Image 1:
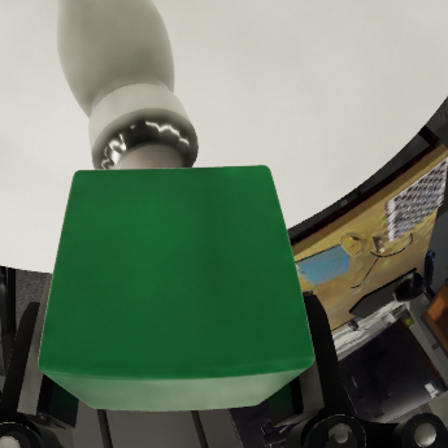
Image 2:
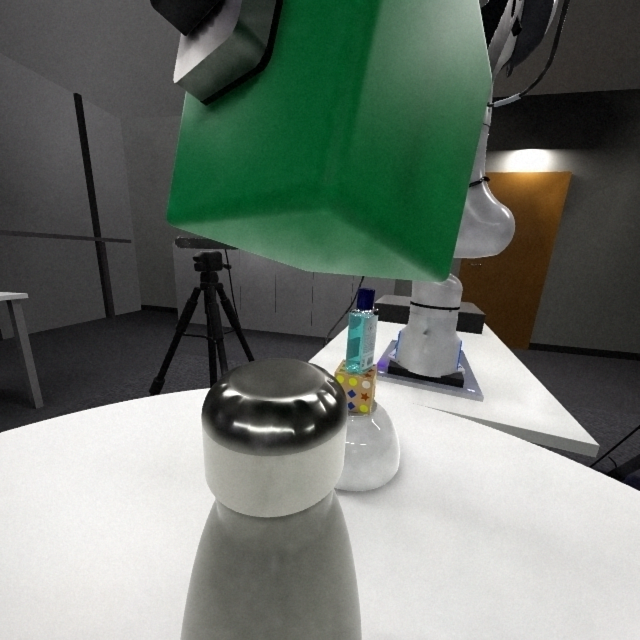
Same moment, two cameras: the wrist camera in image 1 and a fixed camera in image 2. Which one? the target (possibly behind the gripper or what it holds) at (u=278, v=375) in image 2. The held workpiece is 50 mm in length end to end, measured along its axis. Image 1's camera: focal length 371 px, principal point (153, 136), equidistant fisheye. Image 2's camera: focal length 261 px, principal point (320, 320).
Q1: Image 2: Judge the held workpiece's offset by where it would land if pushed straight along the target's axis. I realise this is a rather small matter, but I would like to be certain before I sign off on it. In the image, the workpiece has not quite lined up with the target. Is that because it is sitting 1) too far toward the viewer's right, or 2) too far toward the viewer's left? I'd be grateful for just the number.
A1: 1

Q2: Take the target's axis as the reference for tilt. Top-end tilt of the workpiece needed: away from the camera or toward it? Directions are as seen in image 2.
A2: The top end needs tilting 9.4° toward the camera.

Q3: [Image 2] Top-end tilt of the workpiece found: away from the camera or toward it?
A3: The top end is tilted 9.4° away from the camera.

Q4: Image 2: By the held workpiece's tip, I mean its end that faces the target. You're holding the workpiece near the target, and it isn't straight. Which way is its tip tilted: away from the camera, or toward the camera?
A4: toward

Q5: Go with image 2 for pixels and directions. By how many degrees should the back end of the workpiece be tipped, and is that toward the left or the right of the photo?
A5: 9.2°, toward the left.

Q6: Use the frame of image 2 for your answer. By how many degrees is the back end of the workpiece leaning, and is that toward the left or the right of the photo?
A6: 9.2°, toward the right.

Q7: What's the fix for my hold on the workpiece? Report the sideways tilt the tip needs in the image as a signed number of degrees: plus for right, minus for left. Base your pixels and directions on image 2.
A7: 9.2°

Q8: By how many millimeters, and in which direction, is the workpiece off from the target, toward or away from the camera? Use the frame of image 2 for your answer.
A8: 8 mm toward the camera

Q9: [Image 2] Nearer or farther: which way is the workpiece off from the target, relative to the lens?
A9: Nearer
